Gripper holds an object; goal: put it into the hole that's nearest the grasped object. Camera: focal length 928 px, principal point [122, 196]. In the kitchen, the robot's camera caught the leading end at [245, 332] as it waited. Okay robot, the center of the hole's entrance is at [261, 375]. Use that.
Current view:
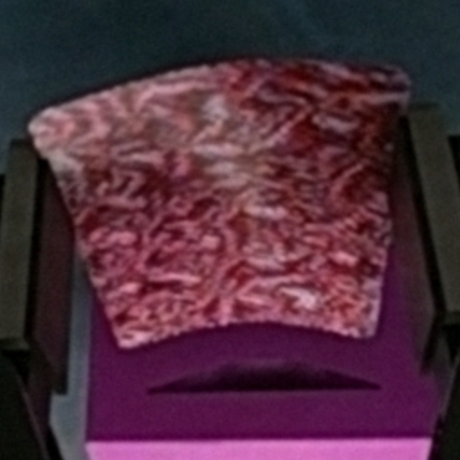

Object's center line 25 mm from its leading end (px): [238, 280]
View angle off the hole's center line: 22°
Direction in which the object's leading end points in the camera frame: [0.16, 0.54, 0.82]
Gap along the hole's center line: 30.9 mm
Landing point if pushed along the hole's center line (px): [244, 383]

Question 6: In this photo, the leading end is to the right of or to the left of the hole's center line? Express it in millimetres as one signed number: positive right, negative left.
-4.1

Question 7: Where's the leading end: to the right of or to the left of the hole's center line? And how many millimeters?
Left, 4.1 mm

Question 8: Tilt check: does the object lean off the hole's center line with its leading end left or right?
Right

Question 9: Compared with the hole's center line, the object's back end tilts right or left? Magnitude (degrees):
Left, 4°

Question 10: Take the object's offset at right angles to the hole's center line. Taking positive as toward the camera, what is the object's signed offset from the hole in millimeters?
+2.6 mm

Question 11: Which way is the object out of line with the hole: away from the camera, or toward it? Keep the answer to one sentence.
It is out of line toward the camera.
